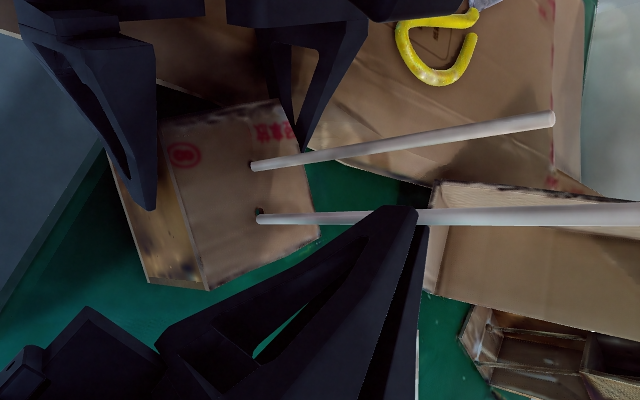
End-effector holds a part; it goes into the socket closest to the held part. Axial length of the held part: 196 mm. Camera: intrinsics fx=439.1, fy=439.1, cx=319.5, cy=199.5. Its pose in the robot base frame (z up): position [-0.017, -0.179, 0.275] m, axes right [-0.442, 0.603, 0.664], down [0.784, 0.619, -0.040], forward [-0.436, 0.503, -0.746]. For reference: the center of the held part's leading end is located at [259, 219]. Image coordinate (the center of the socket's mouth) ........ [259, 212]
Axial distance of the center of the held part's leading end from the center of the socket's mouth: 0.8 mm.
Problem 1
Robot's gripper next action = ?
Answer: Tilt the part's back end 7.1° away from the camera, pivoting on its leading end. Move the part 3.3 mm up in the image and 0.8 mm away from the camera. Then push it straight in.
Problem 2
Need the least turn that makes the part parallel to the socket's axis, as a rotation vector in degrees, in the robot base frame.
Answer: [-6, -4, 0]
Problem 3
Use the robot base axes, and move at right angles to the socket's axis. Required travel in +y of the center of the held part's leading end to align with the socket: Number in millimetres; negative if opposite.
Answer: -1.4
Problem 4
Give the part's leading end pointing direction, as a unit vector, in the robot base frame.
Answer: [-0.08, 0.10, -0.99]
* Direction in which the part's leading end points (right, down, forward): [-0.57, 0.04, 0.82]
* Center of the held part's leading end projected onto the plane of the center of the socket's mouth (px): [258, 219]
